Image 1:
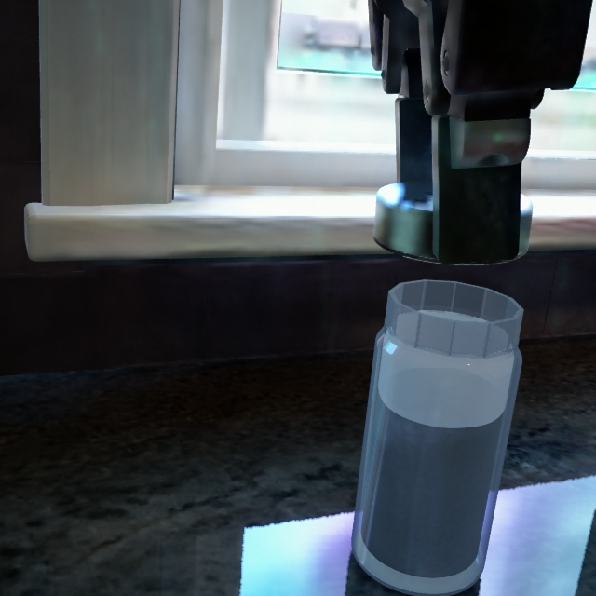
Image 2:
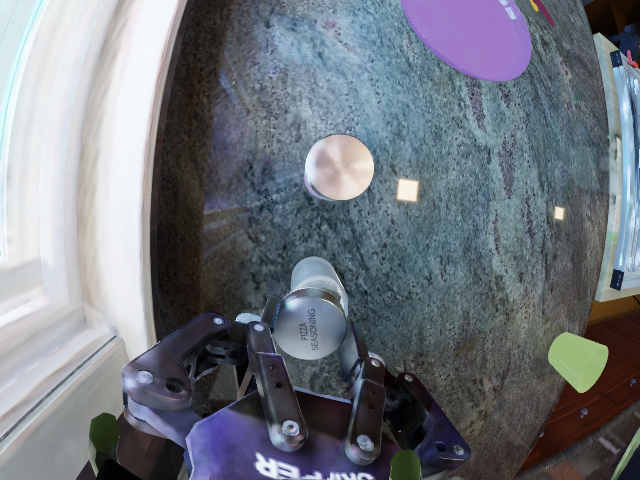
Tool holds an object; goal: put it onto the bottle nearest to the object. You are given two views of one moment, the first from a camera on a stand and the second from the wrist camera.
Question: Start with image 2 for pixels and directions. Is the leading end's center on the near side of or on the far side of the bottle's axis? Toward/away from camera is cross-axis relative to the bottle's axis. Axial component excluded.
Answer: near side

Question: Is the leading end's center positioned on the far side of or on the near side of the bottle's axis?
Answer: near side

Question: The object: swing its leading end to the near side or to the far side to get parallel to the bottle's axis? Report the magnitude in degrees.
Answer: 4° to the far side
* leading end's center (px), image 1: [449, 242]
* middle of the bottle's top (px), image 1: [455, 300]
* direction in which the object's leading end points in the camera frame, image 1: [-0.03, 0.94, 0.35]
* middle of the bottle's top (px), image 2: [320, 312]
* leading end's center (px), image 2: [309, 319]
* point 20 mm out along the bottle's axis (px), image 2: [323, 324]
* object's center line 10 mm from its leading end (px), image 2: [310, 327]
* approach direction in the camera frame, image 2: [-0.08, -0.15, 0.99]
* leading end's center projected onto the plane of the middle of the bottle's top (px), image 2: [308, 310]
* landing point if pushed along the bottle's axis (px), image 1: [442, 291]

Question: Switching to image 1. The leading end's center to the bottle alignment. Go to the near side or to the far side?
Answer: near side

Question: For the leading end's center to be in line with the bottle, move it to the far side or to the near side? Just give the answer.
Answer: near side
